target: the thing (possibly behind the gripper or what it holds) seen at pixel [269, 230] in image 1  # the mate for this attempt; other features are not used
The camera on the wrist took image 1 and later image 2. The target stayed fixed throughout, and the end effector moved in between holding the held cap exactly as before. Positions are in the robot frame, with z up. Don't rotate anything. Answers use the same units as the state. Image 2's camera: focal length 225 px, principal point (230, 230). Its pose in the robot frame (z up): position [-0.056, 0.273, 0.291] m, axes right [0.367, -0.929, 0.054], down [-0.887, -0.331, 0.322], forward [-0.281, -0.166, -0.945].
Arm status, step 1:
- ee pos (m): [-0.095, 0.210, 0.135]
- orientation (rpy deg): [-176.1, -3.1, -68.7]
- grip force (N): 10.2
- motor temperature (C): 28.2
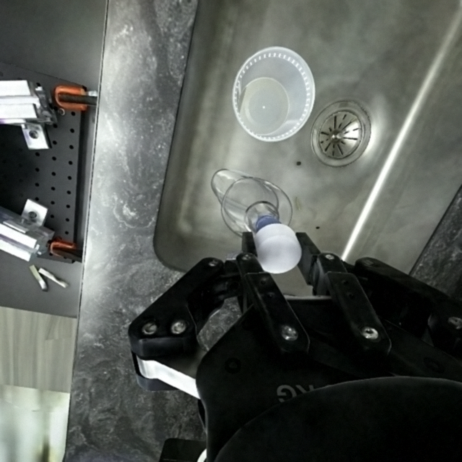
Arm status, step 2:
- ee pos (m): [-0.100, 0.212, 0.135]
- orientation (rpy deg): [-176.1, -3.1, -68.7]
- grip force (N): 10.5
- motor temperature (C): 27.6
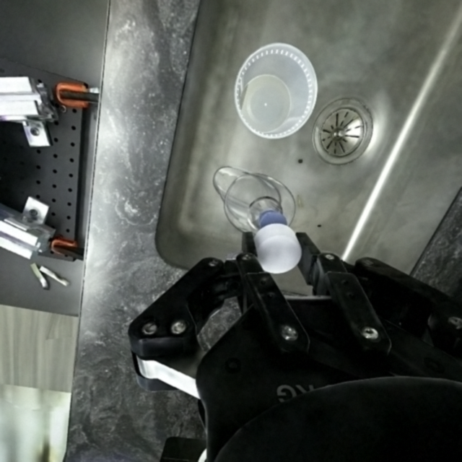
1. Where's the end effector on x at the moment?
-0.100 m
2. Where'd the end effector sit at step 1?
[-0.095, 0.210, 0.135]
